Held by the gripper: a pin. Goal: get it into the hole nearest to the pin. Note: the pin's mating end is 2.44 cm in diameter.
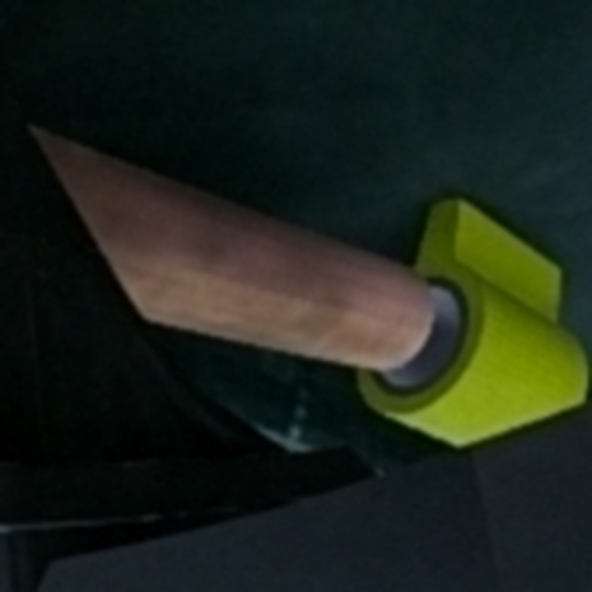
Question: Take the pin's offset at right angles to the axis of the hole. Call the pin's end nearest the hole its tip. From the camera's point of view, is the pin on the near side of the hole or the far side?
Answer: The near side.

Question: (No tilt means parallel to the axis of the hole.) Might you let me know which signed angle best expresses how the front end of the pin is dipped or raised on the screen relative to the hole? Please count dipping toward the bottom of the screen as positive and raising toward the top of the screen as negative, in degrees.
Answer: -7°

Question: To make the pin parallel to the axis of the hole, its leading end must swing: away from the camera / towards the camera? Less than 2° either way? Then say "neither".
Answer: Towards

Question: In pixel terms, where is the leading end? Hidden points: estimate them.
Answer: x=394, y=318

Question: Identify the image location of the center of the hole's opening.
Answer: x=417, y=335

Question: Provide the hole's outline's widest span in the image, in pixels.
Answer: 106

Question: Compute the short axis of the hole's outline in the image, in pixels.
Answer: 71

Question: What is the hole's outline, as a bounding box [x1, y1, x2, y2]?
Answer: [377, 287, 459, 385]

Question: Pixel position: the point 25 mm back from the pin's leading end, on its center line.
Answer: x=327, y=299

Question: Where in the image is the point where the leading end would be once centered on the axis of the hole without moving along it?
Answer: x=371, y=311

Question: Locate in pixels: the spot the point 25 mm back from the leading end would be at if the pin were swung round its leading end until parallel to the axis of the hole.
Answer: x=323, y=279

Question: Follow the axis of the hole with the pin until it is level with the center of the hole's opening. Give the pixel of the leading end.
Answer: x=440, y=343
